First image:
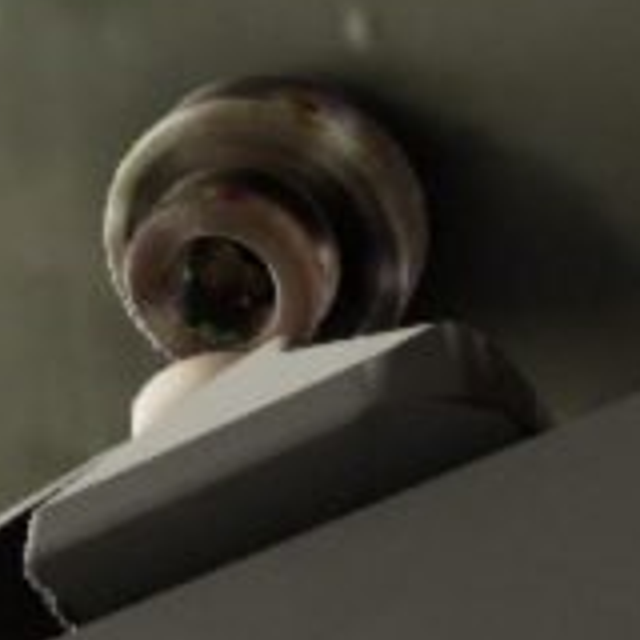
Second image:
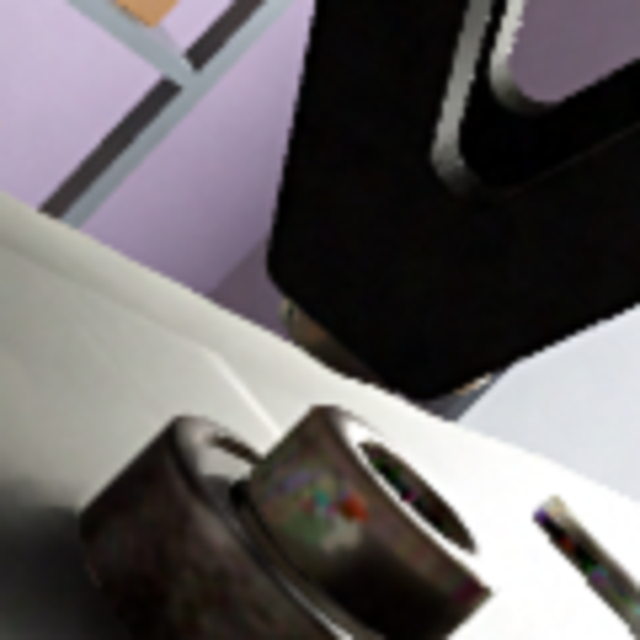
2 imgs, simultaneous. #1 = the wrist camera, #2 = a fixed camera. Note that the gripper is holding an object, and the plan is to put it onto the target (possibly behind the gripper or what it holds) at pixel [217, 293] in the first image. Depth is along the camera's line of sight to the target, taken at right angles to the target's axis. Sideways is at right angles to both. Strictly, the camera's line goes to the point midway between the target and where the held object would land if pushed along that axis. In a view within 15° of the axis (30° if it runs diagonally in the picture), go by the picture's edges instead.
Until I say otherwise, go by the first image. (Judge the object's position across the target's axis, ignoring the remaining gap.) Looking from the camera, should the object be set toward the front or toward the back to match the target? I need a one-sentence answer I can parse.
It should be set toward the front.
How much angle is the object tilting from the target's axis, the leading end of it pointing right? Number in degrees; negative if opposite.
-30
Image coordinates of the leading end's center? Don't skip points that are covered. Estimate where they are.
(217, 408)
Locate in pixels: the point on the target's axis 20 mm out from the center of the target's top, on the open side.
(137, 402)
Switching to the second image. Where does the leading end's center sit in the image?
(382, 350)
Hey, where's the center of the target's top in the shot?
(414, 490)
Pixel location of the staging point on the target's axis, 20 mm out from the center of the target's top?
(611, 294)
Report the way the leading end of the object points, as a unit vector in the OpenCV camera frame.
[-0.31, 0.84, 0.43]
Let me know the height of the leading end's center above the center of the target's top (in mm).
5.2 mm
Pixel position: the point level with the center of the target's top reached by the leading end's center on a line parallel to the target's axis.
(333, 399)
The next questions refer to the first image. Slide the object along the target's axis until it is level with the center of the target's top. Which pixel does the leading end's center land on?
(235, 380)
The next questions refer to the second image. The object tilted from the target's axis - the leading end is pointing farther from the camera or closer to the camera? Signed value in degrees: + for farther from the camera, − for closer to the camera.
17
